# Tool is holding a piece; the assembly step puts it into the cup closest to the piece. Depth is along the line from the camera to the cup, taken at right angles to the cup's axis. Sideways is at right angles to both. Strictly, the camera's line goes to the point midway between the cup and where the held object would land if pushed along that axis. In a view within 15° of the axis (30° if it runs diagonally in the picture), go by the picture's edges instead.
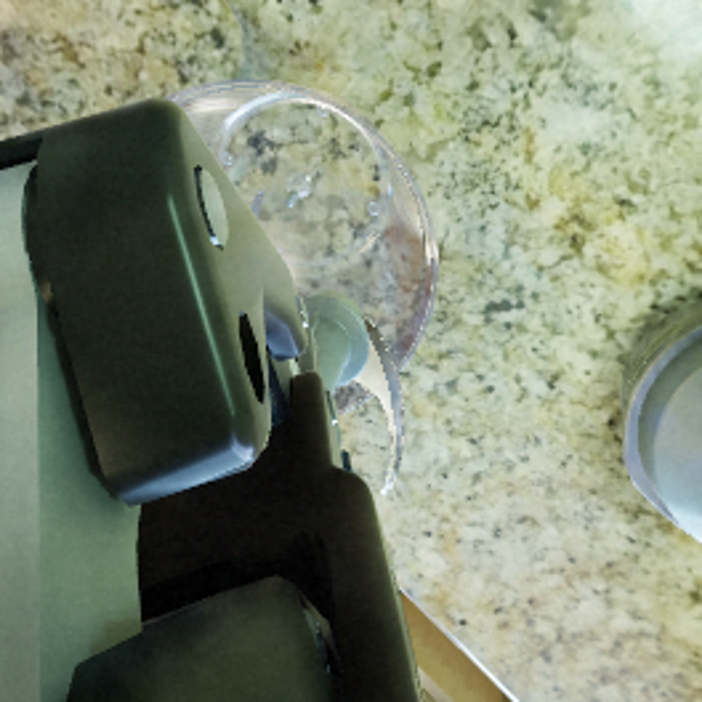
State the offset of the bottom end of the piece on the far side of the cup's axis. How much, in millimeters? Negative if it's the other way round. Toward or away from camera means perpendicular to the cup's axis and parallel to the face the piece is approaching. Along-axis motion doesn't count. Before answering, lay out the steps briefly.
Leading end at (330, 328), cup at (250, 261)
Gap along the axis ≈ 17.0 mm
Pushed straight in, it lands at (335, 302)
Its miss has a component of 3.2 px farther from the camera
Scale that way ≈ 2.5 px/mm
Offset = 3.2 / 2.5 = 1.3 mm
Answer: +1.3
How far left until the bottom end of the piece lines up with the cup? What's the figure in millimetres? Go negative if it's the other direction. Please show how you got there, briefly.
Leading end at (330, 328), cup at (250, 261)
Gap along the axis ≈ 17.0 mm
Pushed straight in, it lands at (335, 302)
Its miss has a component of 93.7 px right
Scale that way ≈ 2.73 px/mm
Offset = 93.7 / 2.73 = 34.3 mm
Answer: +34.3
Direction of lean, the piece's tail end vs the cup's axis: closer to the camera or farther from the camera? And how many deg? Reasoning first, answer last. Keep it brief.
Leading end at (330, 328)
10 mm back along its center line: (323, 342)
If it were straight, that would be at (326, 346)
The difference has a component of 2.5 px closer to the camera
At about 2.88 px/mm, that's 2.5 / 2.88 = 0.9 mm
Its tail end leans asin(0.9 / 10) = 5° that way, so its leading end points farther from the camera
Answer: Closer, 5 degrees
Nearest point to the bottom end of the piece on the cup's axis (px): (236, 284)
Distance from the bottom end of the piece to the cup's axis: 34.3 mm
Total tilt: 8 degrees
